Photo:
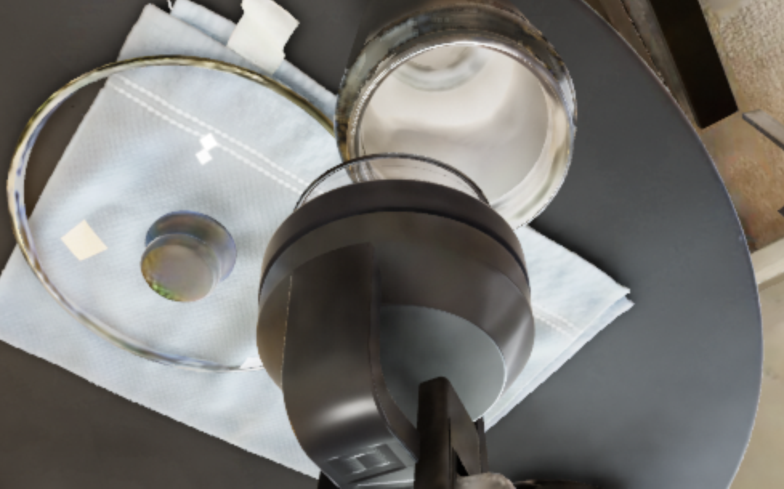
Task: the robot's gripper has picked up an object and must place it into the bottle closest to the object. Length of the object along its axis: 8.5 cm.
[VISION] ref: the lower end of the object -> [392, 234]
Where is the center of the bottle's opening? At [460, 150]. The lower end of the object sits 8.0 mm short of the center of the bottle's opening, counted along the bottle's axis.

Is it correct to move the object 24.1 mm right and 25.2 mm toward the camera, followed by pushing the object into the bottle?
Not yet. Tilt the object's tail end 9° toward the camera, pivoting on its leading end. Then make that move, and guide it straight in.

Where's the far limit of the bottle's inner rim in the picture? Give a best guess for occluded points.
[464, 241]

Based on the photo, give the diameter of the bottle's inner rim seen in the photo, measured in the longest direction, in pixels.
216 px

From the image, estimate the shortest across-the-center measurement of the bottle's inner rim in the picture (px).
194 px

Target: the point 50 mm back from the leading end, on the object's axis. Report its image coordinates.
[396, 362]

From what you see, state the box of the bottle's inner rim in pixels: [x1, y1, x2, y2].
[352, 45, 568, 240]

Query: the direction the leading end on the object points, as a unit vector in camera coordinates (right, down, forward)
[-0.04, -0.57, 0.82]

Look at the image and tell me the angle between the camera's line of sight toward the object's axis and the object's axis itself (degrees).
42°

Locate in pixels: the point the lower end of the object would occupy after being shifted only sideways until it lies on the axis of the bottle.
[462, 161]

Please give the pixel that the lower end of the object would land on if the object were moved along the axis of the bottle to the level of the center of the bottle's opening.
[393, 222]
